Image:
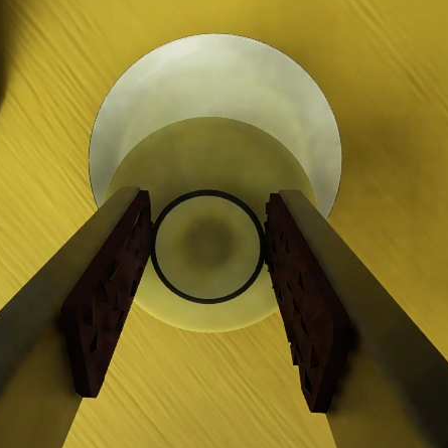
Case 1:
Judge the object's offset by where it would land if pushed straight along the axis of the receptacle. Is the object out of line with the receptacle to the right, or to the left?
left

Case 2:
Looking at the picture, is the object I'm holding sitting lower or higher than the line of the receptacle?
lower

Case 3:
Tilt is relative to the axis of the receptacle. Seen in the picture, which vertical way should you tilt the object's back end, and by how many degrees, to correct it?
Up, 4°
